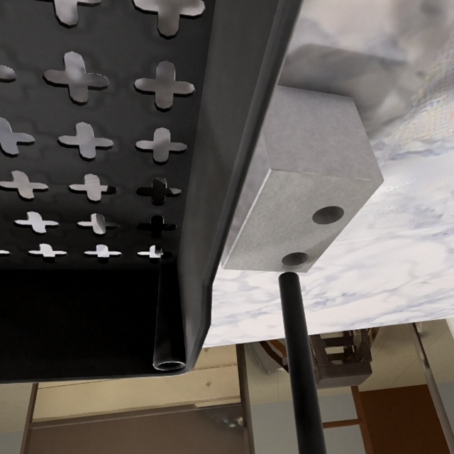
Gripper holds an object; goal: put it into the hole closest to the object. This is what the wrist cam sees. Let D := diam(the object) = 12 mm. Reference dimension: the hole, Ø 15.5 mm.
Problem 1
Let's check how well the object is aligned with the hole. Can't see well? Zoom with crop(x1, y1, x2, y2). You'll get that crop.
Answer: crop(240, 220, 370, 350)
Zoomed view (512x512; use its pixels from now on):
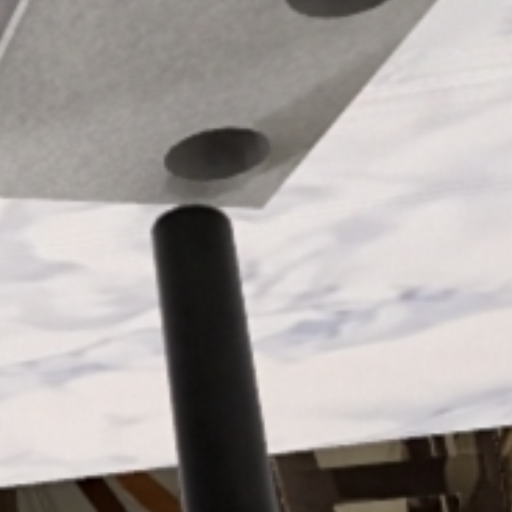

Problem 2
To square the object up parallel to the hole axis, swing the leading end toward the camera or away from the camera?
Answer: Toward

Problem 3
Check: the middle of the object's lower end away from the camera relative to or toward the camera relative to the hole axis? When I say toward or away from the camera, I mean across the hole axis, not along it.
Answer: Away

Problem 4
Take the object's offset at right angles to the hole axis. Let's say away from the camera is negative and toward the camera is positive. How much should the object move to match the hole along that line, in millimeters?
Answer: +8 mm

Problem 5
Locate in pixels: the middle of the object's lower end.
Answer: (190, 225)

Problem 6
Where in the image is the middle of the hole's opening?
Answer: (217, 154)

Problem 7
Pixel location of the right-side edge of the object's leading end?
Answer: (232, 219)

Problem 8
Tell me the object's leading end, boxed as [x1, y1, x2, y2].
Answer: [149, 202, 231, 248]

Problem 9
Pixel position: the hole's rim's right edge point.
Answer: (272, 145)

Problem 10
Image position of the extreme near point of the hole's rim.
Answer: (213, 128)

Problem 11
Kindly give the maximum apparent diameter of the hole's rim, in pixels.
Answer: 110

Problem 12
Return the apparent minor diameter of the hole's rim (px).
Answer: 51

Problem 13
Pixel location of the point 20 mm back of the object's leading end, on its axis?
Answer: (207, 347)

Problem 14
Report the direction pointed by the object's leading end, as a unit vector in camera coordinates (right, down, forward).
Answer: [-0.02, -0.76, 0.65]

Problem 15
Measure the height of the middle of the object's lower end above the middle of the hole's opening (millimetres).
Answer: 6

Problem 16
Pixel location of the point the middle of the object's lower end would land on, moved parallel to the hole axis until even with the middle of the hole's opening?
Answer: (183, 186)
